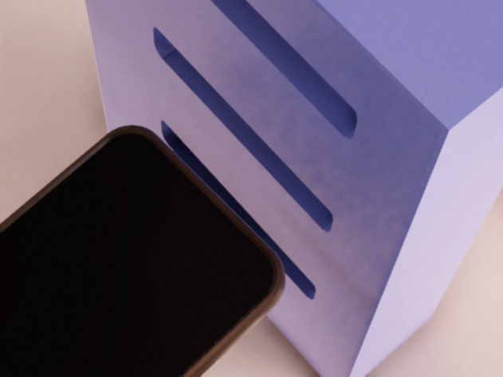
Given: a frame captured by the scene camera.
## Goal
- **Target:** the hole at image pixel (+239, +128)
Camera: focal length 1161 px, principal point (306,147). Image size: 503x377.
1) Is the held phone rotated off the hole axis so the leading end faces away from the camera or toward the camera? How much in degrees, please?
Toward, 4°

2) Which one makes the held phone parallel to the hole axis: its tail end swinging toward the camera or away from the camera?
Toward

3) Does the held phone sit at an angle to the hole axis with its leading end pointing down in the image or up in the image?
Up

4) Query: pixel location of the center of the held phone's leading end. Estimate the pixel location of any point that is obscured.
(215,194)

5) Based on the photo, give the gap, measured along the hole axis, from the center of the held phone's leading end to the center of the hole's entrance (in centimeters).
1.30 cm

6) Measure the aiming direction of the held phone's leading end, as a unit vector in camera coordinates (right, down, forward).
[0.72, -0.65, 0.27]

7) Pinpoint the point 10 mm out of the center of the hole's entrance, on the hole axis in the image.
(213,148)

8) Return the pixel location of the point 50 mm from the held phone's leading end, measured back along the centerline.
(90,306)

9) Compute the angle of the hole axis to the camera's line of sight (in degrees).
72°

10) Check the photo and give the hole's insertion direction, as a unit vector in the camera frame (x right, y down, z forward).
[0.74, -0.57, 0.34]

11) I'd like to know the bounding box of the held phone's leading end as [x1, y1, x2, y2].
[146, 123, 287, 267]

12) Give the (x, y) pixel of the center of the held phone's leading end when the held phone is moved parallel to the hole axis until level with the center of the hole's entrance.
(247,170)

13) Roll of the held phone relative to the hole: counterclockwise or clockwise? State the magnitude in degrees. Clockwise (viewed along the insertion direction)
0°

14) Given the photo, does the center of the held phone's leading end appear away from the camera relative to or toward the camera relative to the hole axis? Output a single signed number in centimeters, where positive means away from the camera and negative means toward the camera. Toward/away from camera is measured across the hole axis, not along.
+1.86

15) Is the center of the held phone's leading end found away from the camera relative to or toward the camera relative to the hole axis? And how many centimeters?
Away, 1.86 cm

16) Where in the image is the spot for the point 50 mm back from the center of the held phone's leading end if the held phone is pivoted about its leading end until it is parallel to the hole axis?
(83,295)
